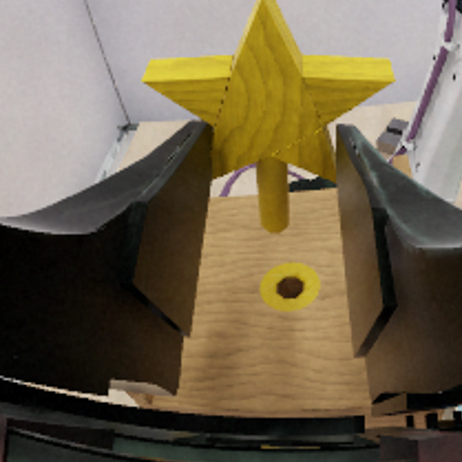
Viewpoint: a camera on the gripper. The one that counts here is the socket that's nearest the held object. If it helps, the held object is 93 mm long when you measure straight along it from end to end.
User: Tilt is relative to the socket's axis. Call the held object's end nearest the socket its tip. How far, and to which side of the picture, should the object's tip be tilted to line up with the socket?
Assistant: 7° to the right
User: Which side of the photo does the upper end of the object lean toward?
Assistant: The right.
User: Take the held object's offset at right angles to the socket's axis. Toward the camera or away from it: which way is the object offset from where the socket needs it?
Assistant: Away
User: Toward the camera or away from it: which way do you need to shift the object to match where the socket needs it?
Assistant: Toward
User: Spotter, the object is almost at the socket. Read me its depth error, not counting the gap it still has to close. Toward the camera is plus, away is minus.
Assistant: -4.4 mm
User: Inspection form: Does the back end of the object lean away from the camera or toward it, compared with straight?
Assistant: The back end leans 5° toward the camera.
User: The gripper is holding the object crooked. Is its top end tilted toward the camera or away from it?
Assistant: toward
